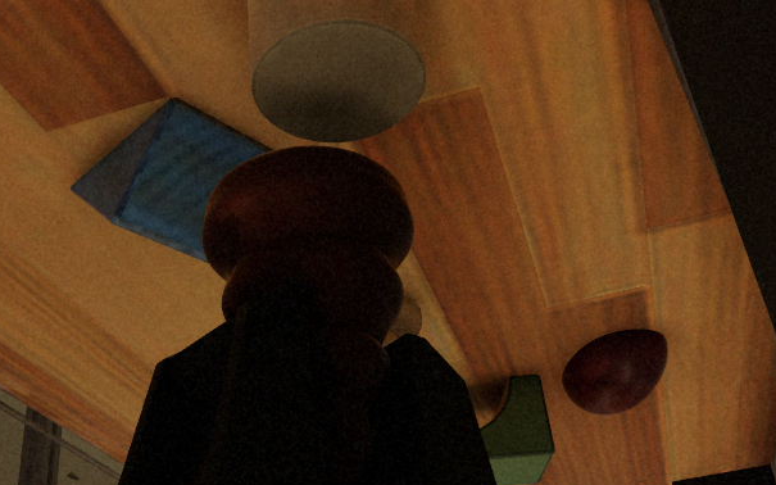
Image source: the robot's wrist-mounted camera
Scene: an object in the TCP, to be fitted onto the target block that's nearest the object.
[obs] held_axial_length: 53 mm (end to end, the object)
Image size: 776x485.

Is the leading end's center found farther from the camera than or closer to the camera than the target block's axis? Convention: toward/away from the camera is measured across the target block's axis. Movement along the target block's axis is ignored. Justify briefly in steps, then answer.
Leading end at (306, 198), target block at (339, 88)
Gap along the axis ≈ 13.7 mm
Pushed straight on, it lands at (301, 134)
Its miss has a component of 42.3 px farther from the camera
Scale that way ≈ 4.06 px/mm
Offset = 42.3 / 4.06 = 10.4 mm
Answer: Farther
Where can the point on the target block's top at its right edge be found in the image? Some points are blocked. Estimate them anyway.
(427, 81)
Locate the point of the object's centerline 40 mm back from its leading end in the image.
(322, 427)
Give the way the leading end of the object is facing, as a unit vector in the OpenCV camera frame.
[-0.10, -0.83, 0.54]
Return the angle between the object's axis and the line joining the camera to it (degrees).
53°
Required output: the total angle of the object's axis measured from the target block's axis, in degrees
0°
